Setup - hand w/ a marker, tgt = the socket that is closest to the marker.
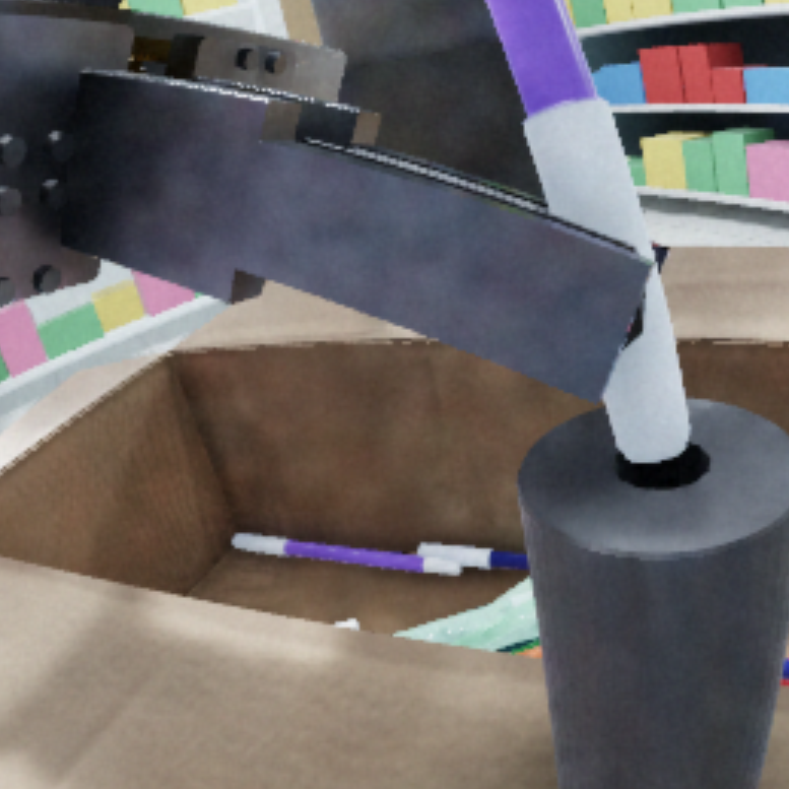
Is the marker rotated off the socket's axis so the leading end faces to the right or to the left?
Right
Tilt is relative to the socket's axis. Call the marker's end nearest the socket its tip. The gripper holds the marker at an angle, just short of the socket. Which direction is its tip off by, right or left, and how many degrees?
Right, 9 degrees
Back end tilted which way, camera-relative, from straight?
Away from the camera.
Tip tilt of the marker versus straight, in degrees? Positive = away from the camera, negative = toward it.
-12°
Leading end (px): [656, 451]
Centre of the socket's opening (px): [661, 462]
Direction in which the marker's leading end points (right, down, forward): [0.30, 0.91, 0.27]
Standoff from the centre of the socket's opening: 1.1 mm
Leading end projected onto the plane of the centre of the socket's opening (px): [657, 459]
